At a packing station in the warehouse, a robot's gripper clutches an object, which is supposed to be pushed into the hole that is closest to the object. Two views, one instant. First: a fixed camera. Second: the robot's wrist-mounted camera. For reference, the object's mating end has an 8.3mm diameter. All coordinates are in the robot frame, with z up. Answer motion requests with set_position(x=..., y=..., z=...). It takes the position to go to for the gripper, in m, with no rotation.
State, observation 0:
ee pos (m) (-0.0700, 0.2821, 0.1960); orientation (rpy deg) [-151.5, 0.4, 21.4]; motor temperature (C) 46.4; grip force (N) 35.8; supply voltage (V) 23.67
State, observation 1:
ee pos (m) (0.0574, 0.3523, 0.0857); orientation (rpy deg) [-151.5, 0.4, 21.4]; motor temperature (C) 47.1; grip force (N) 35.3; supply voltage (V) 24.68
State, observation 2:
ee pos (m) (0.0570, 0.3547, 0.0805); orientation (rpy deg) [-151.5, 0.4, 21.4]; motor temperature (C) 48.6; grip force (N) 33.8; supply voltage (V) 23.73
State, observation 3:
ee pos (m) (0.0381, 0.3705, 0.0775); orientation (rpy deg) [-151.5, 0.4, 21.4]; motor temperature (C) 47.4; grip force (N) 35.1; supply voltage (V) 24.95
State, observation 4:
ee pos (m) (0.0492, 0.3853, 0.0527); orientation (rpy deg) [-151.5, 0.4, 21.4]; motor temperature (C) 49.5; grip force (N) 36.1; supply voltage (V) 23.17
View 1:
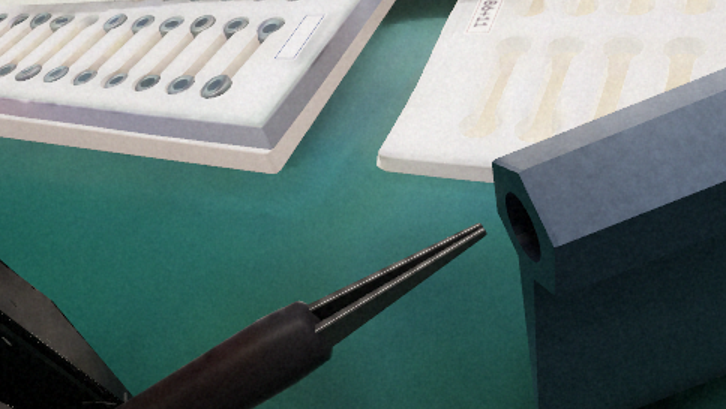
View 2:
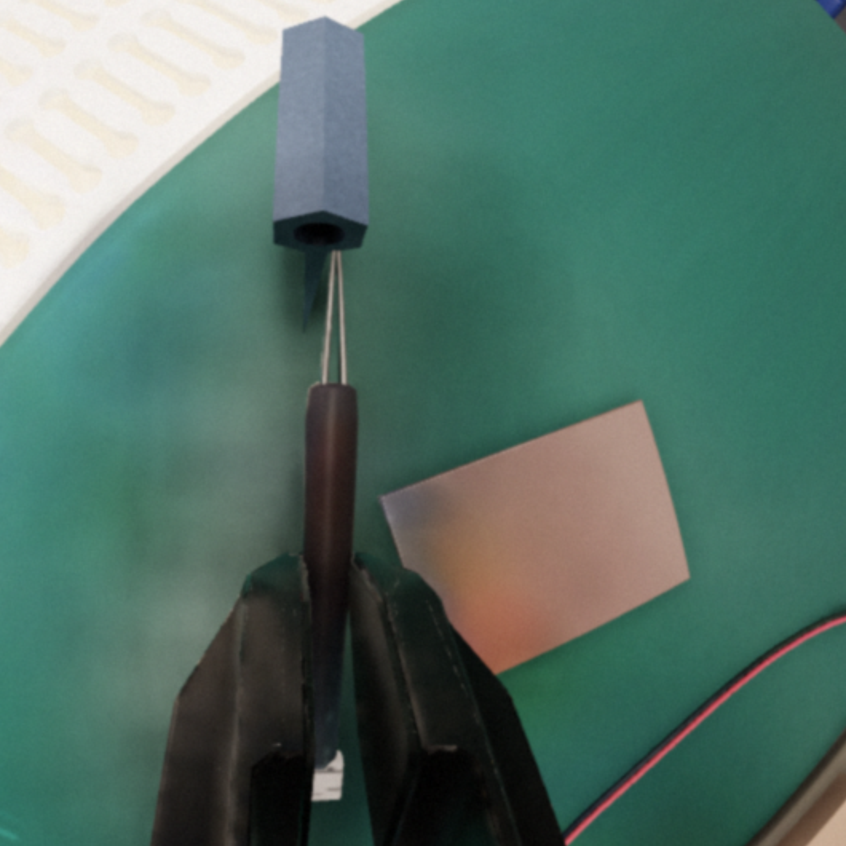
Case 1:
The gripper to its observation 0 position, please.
set_position(x=-0.0700, y=0.2821, z=0.1960)
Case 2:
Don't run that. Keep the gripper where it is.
set_position(x=0.0492, y=0.3853, z=0.0527)
